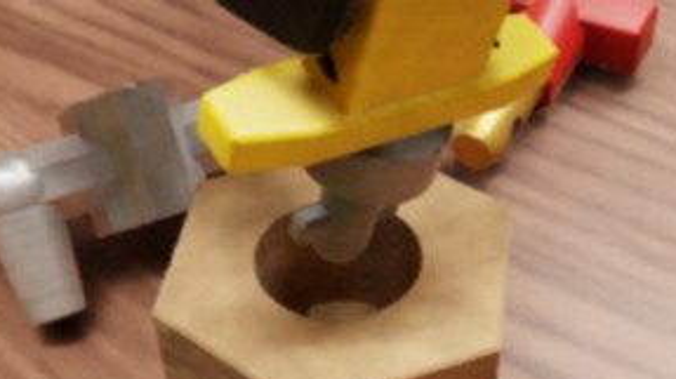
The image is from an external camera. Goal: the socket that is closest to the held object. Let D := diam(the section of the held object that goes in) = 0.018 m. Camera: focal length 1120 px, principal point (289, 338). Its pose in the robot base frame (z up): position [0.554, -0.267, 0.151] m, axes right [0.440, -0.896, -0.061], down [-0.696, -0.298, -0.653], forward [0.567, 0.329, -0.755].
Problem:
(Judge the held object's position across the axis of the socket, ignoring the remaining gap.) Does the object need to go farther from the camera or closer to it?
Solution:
Farther from the camera, by 1 mm.

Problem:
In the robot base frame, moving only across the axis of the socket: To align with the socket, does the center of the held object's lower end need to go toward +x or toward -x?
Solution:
+x

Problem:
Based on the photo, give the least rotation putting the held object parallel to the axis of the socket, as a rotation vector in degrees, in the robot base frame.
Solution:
[-14, -2, 0]

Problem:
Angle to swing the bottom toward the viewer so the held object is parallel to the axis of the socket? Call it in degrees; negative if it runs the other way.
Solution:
5

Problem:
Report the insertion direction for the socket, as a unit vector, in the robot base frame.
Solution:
[0.00, 0.00, -1.00]
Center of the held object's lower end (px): (334, 248)
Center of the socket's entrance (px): (337, 256)
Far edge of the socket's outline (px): (335, 199)
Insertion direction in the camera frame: [0.06, 0.65, 0.76]
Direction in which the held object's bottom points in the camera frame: [-0.18, 0.58, 0.79]
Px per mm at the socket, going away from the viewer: 5.1
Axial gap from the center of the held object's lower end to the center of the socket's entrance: 3 mm
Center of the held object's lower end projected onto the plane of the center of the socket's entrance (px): (335, 264)
